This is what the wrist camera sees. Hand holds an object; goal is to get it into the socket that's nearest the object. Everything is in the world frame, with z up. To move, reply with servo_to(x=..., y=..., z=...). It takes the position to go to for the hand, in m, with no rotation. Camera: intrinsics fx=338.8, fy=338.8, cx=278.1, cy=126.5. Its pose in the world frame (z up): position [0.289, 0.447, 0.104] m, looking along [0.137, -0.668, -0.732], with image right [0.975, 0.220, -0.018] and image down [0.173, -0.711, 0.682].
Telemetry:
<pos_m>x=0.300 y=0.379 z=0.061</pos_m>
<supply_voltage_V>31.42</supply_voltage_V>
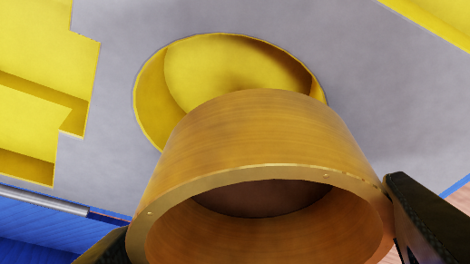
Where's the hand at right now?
x=0.300 y=0.379 z=0.061

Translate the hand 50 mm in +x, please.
servo_to(x=0.350, y=0.379, z=0.061)

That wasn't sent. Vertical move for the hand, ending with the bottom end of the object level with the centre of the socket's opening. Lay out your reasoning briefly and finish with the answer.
Now at x=0.300 y=0.379 z=0.061
Move by x=0.000 y=0.000 z=-0.016
x: 0.300 + 0.000 = 0.300
y: 0.379 + 0.000 = 0.379
z: 0.061 - 0.016 = 0.045
Final answer: servo_to(x=0.300, y=0.379, z=0.045)
